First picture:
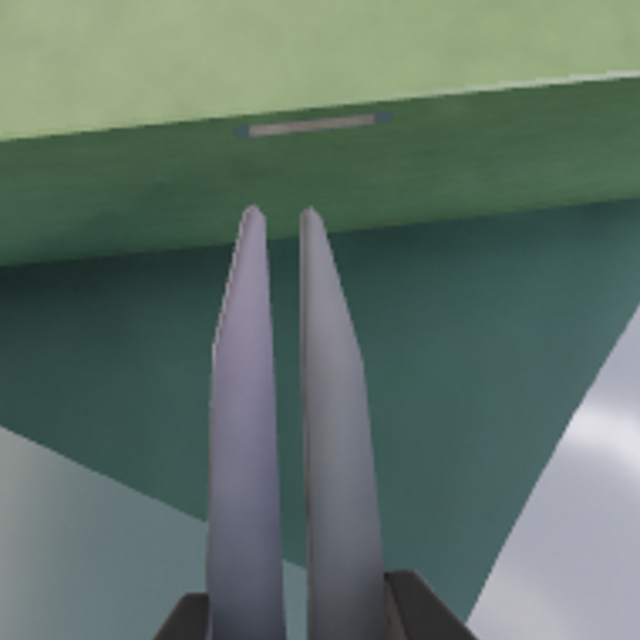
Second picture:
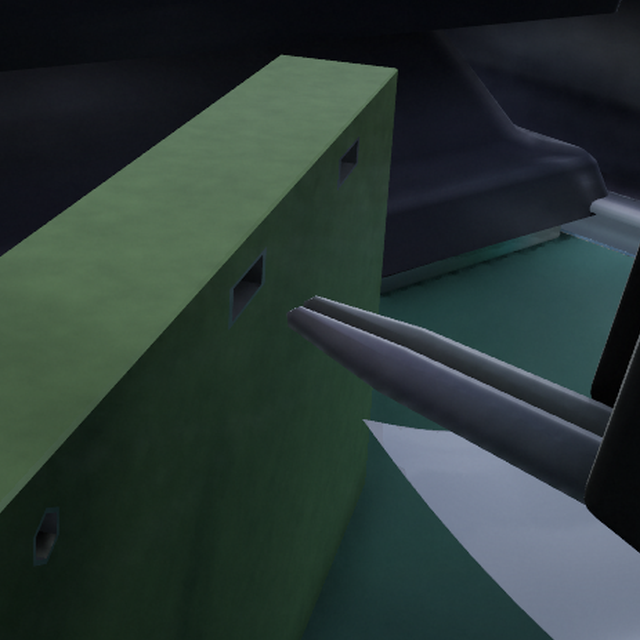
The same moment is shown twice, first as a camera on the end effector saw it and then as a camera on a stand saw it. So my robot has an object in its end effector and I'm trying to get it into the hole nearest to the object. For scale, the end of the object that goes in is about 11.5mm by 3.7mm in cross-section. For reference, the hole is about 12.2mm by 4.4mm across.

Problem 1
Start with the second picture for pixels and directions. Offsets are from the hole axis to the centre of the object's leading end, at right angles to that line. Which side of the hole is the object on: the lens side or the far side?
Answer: the lens side
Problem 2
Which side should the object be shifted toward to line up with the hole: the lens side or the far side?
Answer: the far side
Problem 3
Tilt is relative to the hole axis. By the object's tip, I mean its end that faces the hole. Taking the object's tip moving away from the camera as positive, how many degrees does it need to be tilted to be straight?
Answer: 3°
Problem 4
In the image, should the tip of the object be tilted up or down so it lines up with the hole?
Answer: down
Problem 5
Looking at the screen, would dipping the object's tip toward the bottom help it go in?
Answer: Yes
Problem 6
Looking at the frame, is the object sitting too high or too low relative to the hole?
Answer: Too low
